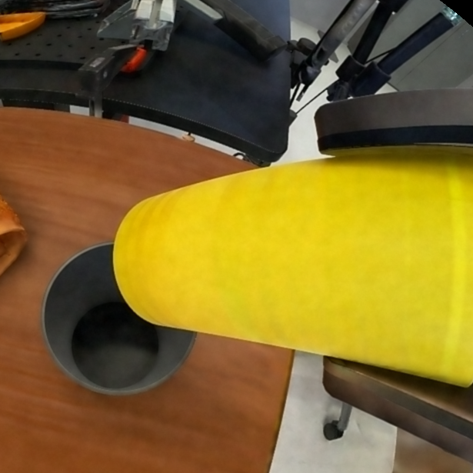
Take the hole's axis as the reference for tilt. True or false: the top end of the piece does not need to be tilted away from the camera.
False
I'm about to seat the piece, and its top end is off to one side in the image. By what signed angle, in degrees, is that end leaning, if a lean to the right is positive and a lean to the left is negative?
34°
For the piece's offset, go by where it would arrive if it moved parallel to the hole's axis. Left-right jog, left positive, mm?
6.9 mm
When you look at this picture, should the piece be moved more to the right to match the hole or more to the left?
left
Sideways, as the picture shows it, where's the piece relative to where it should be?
Too far right
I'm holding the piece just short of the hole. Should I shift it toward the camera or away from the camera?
I should shift it toward the camera.
